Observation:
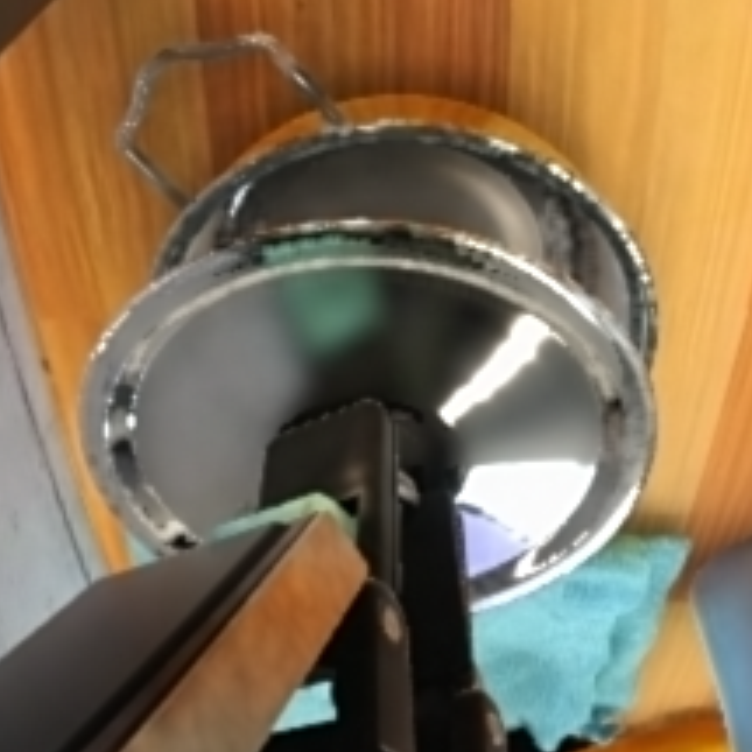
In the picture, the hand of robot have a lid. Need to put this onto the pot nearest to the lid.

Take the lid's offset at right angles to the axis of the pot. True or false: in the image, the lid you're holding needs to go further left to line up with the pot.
False

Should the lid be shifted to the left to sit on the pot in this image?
No
